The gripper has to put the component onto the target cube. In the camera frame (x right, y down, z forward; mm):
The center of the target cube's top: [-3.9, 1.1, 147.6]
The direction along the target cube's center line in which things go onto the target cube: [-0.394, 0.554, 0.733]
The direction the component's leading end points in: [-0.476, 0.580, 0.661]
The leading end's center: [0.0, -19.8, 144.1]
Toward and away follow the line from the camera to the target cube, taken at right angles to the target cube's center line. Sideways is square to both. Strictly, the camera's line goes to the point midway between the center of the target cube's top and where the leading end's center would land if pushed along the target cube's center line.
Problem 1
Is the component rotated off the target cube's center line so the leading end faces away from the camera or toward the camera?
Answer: toward
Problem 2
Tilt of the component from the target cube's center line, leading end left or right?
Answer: left
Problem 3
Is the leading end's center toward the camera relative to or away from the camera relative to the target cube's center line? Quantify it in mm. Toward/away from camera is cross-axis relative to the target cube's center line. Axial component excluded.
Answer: away, 12.2 mm
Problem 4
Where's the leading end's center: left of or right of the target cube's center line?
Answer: left
